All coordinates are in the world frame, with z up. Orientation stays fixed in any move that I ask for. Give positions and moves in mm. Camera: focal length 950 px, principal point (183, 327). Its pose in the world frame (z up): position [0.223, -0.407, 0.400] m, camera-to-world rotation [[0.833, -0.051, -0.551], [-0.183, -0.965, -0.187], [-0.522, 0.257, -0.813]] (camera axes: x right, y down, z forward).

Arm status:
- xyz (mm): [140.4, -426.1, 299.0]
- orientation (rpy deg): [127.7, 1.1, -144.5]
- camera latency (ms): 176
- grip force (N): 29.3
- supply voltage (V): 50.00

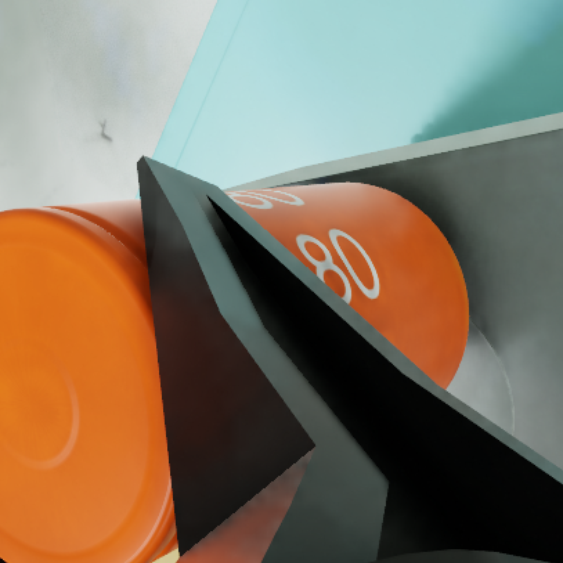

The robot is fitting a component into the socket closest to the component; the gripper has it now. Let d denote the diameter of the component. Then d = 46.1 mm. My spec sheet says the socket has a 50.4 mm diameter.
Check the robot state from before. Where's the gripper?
[140.4, -426.1, 299.0]
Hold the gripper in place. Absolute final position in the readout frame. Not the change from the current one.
[140.4, -426.1, 299.0]
